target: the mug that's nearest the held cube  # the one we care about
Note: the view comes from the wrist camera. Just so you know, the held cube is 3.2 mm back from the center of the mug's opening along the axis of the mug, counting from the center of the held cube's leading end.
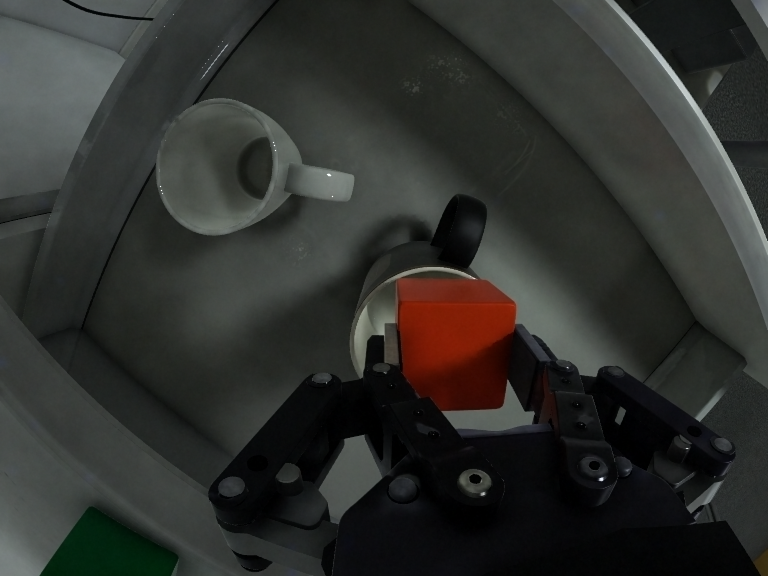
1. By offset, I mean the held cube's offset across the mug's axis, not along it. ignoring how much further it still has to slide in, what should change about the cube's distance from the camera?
make it farther

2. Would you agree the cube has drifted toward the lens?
Yes

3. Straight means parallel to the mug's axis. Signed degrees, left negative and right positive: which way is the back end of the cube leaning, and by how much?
+2°

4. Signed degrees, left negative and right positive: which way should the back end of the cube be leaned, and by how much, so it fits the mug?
-2°

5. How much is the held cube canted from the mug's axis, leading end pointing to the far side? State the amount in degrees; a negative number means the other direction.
4

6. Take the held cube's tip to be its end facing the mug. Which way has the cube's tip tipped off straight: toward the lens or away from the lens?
Away from the lens, by 4°.

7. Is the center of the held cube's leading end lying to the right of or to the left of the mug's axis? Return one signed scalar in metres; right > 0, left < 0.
0.008

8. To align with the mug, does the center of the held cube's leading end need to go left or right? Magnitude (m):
Left, 0.008 m

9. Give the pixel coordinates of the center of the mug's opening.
[430, 346]

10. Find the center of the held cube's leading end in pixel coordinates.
[440, 324]

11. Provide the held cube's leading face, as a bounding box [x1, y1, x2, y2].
[393, 277, 487, 366]

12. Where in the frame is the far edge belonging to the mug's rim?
[447, 406]

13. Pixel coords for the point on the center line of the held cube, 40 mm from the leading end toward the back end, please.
[452, 352]

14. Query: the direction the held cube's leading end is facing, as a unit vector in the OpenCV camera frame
[0.00, -0.22, 0.98]

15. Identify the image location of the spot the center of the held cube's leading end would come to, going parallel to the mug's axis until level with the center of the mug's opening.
[439, 321]

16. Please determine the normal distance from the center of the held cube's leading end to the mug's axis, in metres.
0.015 m
